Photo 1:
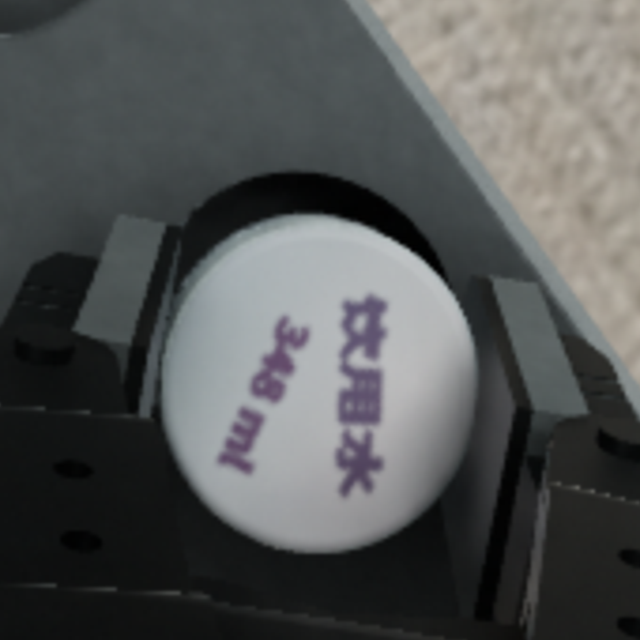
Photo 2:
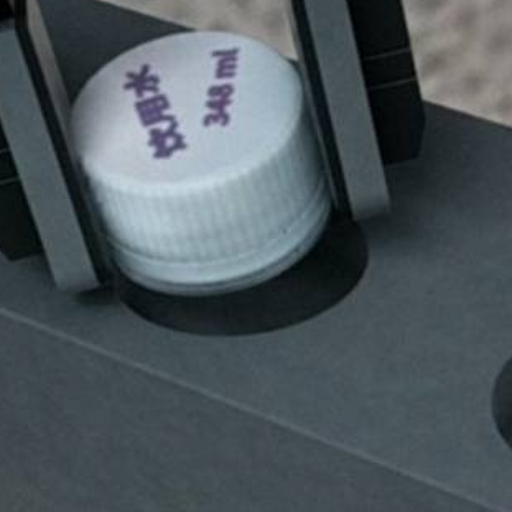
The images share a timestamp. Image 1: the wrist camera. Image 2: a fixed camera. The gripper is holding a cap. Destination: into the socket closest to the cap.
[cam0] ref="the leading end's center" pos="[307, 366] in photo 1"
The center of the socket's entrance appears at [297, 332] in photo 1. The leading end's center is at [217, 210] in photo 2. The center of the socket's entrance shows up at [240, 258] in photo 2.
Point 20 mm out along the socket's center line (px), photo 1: [275, 372]
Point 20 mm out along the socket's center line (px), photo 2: [225, 131]
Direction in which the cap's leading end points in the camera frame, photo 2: [0.10, 0.67, 0.74]
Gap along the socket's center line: 7.0 mm
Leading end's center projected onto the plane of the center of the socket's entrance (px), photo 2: [223, 253]
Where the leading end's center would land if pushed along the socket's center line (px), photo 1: [313, 352]
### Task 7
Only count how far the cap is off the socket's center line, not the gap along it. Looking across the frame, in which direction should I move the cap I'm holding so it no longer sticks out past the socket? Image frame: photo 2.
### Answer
To the right.
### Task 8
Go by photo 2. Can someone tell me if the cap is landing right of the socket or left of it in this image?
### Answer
It's landing left of it.
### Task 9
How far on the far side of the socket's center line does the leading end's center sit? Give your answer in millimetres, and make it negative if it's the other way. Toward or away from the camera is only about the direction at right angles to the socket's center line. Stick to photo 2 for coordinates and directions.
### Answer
1.6
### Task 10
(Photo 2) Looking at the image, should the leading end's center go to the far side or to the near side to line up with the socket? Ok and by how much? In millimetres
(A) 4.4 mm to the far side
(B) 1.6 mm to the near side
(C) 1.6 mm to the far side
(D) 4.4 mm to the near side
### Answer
B
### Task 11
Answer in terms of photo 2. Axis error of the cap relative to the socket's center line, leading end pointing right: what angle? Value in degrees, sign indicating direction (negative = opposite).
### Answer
6
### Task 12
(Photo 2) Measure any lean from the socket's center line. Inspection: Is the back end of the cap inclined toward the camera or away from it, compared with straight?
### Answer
The back end is inclined 10° toward the camera.
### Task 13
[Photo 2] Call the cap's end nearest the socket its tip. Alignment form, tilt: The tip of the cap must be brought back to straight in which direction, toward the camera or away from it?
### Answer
The tip must be brought back 10° toward the camera.
